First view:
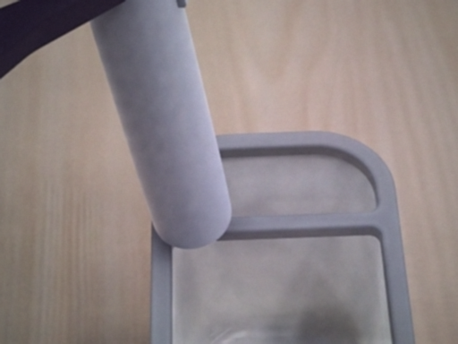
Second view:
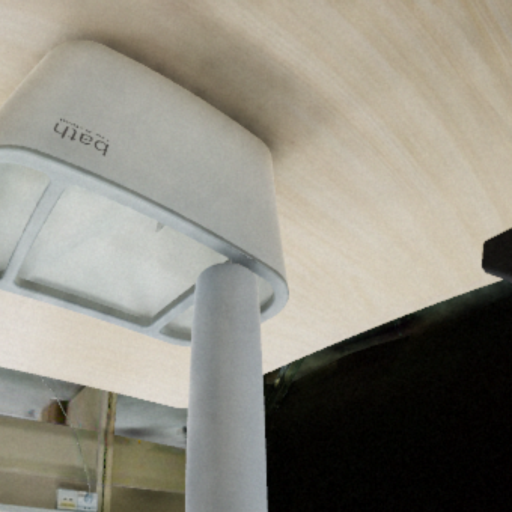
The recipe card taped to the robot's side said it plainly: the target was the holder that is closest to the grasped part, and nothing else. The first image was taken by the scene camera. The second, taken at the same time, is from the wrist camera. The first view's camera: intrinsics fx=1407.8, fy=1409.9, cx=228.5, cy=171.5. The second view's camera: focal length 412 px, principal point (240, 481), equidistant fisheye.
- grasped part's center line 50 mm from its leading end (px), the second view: (226, 388)
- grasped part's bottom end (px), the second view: (226, 283)
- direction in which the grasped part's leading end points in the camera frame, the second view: [-0.01, -0.95, 0.31]
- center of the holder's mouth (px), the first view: (273, 179)
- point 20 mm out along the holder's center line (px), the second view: (219, 351)
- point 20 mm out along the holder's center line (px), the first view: (272, 138)
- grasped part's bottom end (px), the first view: (193, 217)
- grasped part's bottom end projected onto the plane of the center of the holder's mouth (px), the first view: (193, 227)
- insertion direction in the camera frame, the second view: [-0.01, -0.98, 0.18]

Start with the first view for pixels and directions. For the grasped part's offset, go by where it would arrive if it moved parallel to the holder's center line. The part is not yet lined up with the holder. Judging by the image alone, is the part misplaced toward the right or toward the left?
Toward the left

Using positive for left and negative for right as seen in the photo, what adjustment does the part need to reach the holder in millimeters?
-25.7 mm
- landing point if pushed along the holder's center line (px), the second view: (226, 273)

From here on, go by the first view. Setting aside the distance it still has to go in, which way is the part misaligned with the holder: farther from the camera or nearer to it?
Nearer

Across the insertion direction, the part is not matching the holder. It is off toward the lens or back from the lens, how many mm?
Toward the lens, 17.9 mm.
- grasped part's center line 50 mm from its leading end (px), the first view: (166, 122)
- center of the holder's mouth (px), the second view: (219, 314)

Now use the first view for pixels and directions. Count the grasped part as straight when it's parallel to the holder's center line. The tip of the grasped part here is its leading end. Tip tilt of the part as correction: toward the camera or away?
As correction, the tip should be tilted 5° toward the camera.

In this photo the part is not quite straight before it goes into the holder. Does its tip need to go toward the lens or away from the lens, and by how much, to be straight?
Toward the lens, 5°

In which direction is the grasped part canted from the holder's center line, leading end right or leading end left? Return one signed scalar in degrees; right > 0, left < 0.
6

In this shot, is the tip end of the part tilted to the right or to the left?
It's tilted to the right.
